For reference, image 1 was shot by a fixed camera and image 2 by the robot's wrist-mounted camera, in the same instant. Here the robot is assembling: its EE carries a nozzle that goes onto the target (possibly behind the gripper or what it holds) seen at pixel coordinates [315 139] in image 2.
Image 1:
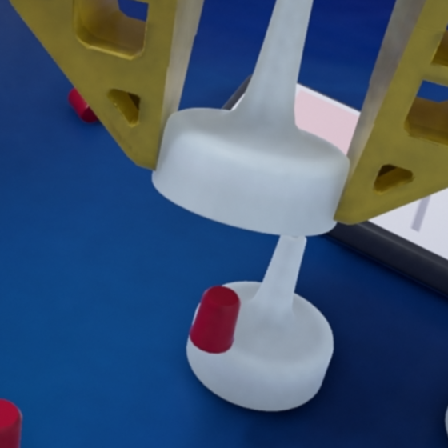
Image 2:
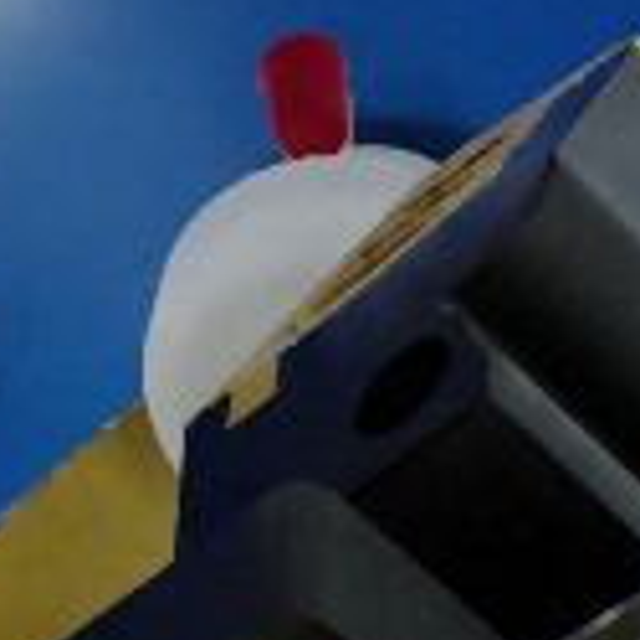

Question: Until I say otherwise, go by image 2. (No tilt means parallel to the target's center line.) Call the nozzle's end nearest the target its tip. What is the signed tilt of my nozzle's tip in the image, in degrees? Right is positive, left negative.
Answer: 10°

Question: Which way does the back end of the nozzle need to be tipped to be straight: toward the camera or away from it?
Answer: The back end needs to be tipped away from the camera.

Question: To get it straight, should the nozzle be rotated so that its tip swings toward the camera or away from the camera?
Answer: Toward the camera

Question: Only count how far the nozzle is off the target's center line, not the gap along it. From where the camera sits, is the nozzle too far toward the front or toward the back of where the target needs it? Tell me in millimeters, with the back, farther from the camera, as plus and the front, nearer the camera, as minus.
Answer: +2 mm

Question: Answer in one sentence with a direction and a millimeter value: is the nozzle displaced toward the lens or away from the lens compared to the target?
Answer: It is displaced 2 mm away from the lens.
